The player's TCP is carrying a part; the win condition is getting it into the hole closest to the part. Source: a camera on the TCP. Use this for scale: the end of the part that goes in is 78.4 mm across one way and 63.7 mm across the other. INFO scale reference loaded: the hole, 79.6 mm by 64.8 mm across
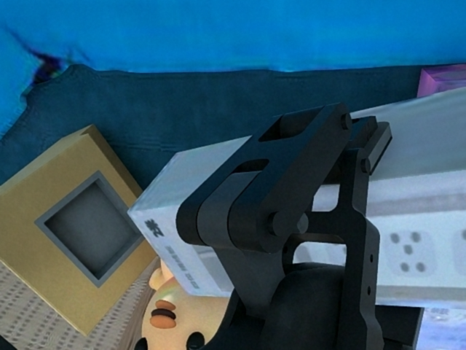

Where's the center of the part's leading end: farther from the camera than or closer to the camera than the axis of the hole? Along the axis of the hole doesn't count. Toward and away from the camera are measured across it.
closer
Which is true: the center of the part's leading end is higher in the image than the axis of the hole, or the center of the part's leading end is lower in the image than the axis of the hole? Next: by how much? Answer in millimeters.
15.6 mm higher
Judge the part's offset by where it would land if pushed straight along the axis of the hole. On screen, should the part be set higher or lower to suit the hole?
lower
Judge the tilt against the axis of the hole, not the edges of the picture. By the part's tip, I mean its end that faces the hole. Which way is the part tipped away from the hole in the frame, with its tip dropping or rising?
dropping
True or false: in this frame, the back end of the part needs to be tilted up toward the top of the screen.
False
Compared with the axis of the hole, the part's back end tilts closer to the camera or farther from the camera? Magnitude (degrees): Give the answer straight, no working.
11 degrees farther
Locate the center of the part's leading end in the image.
(181, 222)
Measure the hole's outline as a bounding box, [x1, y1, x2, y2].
[43, 177, 143, 280]
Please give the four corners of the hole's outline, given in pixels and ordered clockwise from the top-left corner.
(43, 223), (98, 177), (143, 233), (98, 280)
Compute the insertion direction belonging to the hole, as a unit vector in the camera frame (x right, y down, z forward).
[-0.72, 0.02, 0.69]
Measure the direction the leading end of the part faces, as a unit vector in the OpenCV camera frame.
[-0.85, 0.14, 0.51]
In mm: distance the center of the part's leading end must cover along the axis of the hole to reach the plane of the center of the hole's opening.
138.6 mm
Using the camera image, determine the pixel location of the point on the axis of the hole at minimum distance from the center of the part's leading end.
(185, 246)
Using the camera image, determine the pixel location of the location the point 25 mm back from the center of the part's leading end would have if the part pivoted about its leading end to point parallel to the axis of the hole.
(204, 225)
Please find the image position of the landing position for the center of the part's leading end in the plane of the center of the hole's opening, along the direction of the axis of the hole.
(95, 212)
